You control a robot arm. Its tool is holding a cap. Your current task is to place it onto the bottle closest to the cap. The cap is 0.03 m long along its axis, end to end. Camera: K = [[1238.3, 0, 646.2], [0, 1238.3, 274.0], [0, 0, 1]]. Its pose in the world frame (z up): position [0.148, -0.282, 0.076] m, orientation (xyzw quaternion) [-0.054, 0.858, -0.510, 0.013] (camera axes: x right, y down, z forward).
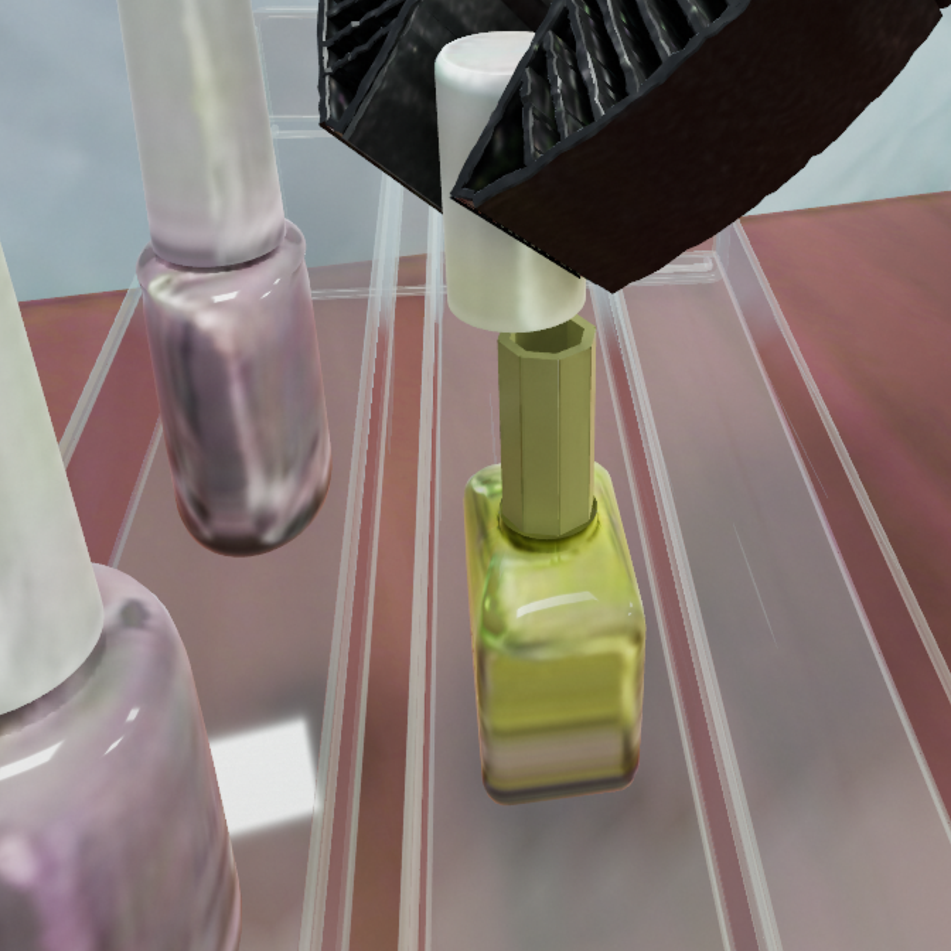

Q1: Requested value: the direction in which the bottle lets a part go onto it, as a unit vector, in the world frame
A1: [0.00, 0.00, -1.00]
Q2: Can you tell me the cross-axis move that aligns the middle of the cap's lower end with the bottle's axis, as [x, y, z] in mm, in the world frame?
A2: [-3.1, -2.6, 0.0]
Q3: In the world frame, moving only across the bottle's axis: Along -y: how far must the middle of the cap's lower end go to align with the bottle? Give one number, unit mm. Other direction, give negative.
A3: 2.6
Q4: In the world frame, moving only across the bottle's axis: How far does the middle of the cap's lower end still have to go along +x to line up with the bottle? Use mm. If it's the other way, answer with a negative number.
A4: -3.1
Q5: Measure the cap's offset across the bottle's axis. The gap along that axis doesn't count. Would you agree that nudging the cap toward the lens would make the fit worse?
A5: Yes
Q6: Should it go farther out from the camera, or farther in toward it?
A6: Farther out from the camera, 2.0 mm.
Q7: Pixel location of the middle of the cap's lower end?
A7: x=517, y=296
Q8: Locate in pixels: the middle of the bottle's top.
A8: x=547, y=333
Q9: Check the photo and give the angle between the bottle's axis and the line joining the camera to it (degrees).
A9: 59
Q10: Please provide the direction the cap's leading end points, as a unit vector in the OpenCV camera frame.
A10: [-0.02, 0.88, 0.48]
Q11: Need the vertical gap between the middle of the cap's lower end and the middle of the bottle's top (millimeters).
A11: 6.3
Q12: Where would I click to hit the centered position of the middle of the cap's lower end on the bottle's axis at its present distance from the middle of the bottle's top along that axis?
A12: x=546, y=288
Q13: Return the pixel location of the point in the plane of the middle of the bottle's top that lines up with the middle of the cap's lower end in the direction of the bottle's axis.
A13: x=518, y=342
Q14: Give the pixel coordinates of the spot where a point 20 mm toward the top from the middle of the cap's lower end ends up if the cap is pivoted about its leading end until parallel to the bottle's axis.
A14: x=513, y=139
